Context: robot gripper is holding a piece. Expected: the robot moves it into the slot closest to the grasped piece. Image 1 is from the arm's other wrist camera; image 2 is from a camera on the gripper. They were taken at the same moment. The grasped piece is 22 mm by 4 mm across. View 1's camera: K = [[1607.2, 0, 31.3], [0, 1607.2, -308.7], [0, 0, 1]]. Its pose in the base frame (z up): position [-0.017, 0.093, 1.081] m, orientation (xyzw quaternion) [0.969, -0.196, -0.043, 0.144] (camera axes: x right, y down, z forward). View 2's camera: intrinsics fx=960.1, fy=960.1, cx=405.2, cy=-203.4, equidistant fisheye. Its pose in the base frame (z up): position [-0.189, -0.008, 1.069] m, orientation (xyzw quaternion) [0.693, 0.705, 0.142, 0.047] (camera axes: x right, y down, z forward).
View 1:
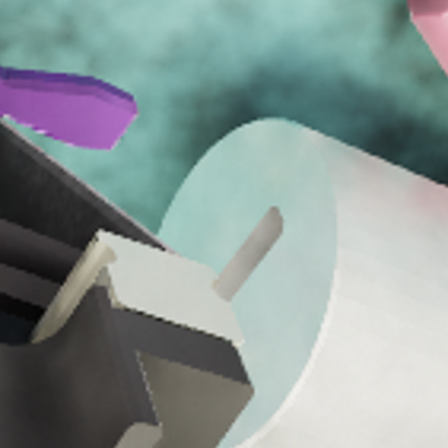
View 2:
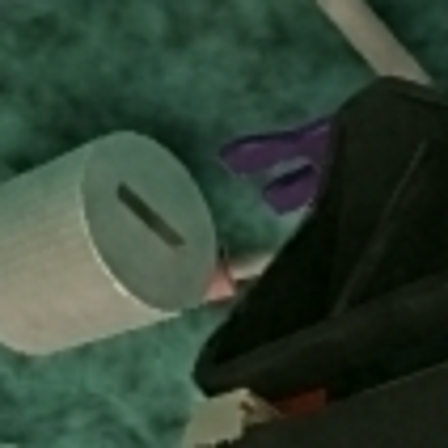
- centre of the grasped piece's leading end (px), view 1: [93, 169]
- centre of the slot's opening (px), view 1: [231, 279]
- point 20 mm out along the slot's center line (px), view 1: [101, 229]
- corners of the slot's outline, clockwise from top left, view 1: [275, 200], [286, 227], [187, 357], [178, 328]
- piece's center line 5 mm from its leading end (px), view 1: [60, 155]
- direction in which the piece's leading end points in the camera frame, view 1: [0.83, 0.46, 0.31]
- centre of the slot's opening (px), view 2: [153, 220]
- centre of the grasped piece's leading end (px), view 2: [248, 183]
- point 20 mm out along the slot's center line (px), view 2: [222, 193]
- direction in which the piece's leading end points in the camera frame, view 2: [-0.85, 0.49, 0.21]
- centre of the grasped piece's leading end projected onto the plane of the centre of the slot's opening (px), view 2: [171, 215]
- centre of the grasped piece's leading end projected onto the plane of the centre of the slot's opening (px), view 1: [237, 226]

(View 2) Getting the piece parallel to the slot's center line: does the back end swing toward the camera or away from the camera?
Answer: toward

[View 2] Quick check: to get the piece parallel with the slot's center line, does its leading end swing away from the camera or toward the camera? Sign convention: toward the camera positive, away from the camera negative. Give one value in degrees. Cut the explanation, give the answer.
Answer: -2

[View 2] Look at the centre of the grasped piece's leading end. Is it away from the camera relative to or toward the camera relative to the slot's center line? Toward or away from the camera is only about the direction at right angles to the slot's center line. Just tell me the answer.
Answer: away

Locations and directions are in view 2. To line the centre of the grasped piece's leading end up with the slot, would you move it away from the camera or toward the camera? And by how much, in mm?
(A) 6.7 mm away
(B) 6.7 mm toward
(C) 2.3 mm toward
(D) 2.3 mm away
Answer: B
